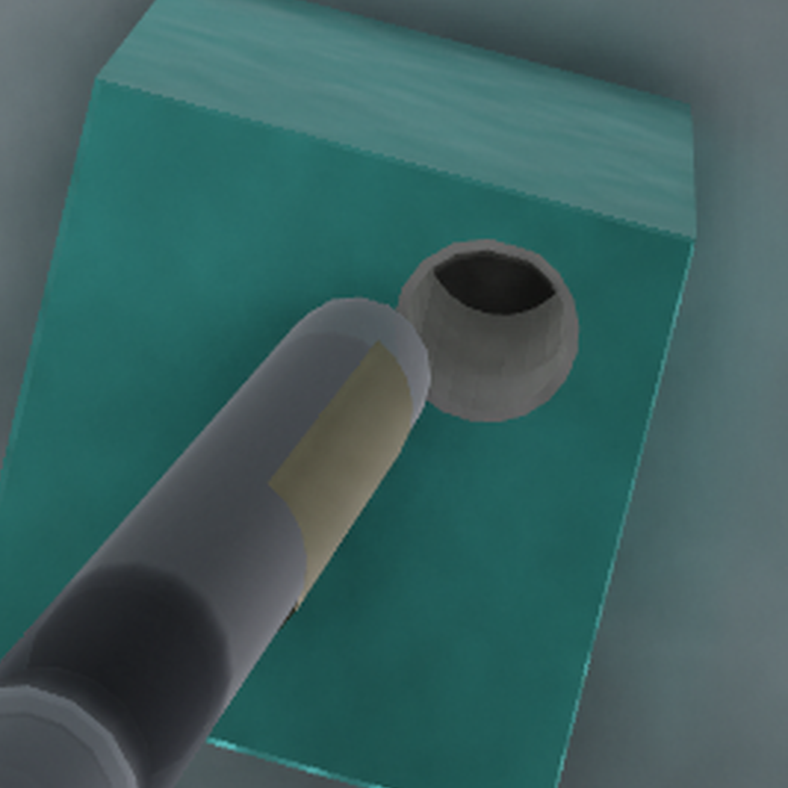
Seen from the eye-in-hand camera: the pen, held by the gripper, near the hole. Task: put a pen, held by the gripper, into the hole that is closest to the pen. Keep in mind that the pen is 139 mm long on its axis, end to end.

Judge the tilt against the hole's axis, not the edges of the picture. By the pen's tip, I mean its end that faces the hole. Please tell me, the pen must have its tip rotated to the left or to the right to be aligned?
To the left.
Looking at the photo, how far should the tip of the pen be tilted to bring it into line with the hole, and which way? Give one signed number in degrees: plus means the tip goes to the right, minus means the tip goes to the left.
-6°
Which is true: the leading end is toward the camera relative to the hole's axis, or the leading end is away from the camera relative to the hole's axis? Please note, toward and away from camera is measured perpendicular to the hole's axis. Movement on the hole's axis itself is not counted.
away
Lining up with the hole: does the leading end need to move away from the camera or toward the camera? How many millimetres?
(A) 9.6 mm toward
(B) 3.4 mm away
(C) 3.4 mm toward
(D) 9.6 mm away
C
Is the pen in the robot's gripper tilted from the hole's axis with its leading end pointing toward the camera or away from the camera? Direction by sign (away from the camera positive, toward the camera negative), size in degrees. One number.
+1
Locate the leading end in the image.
[364, 361]
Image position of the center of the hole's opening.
[484, 329]
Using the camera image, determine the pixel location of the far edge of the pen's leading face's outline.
[348, 428]
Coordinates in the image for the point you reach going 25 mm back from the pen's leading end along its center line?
[286, 463]
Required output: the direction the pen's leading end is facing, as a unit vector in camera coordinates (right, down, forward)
[0.23, -0.01, 0.97]
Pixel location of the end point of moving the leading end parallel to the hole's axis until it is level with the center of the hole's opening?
[367, 351]
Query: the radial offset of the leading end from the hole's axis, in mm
7.8
